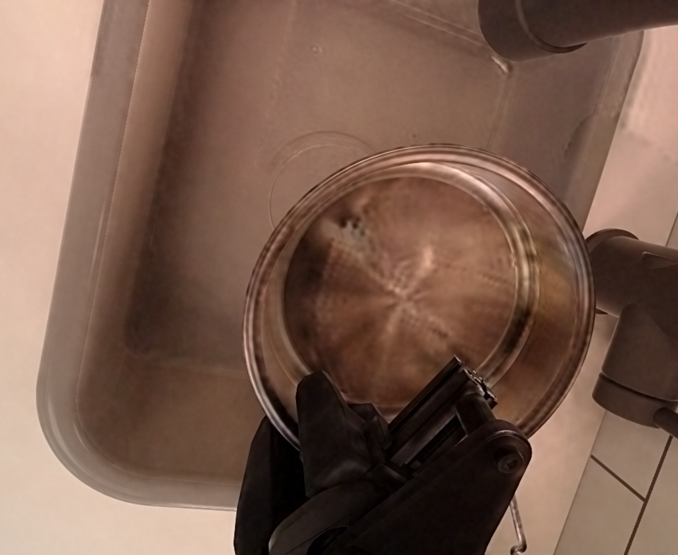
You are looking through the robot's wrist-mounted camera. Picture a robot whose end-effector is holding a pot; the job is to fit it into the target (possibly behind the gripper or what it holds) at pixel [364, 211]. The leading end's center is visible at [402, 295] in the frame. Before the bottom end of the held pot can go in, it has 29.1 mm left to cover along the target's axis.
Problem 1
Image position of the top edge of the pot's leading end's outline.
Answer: [405, 160]
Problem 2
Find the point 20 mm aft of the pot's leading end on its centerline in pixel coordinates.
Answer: [419, 318]
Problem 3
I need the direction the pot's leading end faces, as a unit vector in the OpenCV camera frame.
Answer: [-0.20, -0.29, 0.94]
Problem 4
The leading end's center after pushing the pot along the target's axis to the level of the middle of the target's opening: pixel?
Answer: [376, 274]
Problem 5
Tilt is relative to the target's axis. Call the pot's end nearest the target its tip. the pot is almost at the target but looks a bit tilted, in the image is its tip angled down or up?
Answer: its tip is angled up.
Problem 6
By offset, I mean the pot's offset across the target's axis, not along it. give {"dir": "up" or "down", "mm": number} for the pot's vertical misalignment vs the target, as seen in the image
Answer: {"dir": "down", "mm": 23.1}
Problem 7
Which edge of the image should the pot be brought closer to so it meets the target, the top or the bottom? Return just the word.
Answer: top
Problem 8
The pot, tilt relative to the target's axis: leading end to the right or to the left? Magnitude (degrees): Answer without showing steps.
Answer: 5° right
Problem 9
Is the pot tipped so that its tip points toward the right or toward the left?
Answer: Its tip points toward the right.
